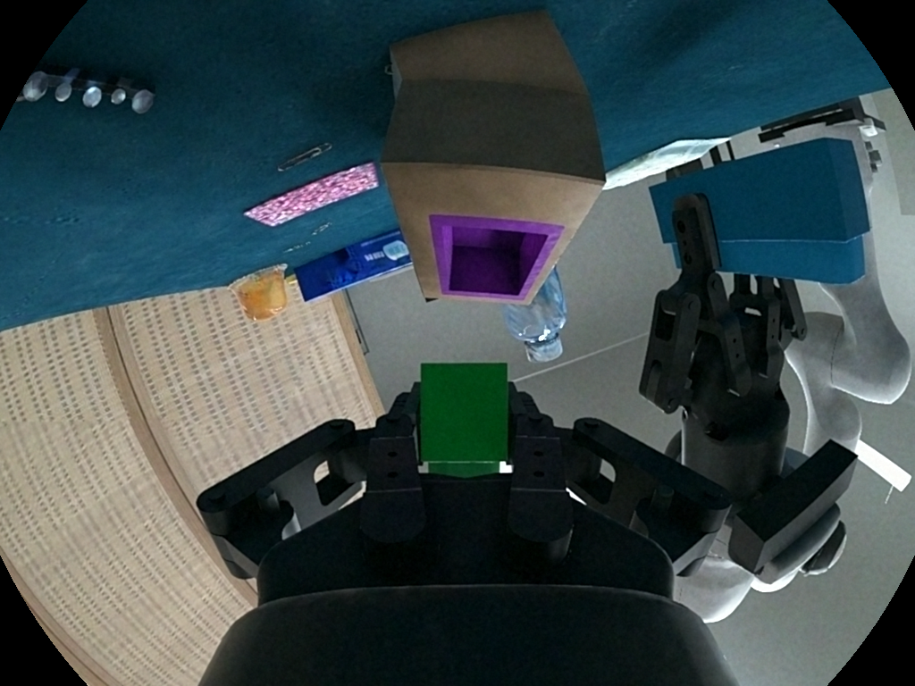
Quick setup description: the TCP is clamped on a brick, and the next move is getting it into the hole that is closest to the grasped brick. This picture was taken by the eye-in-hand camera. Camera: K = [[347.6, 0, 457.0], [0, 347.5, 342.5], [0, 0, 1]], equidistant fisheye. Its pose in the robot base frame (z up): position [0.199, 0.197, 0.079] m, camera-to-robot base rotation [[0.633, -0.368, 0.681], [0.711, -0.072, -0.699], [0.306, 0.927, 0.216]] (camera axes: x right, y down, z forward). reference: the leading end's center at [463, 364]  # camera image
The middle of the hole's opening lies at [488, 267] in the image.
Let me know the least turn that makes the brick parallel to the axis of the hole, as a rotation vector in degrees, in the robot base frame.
[-1, -7, 0]
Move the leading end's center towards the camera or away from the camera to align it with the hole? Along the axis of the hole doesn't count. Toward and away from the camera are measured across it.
towards
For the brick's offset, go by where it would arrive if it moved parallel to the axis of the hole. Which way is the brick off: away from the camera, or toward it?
away
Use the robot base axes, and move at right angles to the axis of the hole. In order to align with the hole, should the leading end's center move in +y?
yes
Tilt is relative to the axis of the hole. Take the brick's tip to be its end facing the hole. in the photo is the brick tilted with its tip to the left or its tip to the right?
left
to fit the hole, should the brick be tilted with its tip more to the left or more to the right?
right
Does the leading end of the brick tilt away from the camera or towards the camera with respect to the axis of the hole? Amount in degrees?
6 deg towards
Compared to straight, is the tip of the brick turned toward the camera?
Yes
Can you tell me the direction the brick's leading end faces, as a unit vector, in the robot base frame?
[0.42, 0.02, -0.91]
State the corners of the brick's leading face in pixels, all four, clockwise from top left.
[420, 363], [507, 362], [492, 365], [434, 365]
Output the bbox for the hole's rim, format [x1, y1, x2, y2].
[441, 225, 549, 295]
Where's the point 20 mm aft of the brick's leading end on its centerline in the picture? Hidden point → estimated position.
[463, 409]
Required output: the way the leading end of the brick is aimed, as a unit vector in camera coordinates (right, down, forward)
[0.00, -1.00, 0.08]
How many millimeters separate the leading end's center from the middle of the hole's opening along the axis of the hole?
39.1 mm
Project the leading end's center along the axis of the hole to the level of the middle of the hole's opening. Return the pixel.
[469, 280]
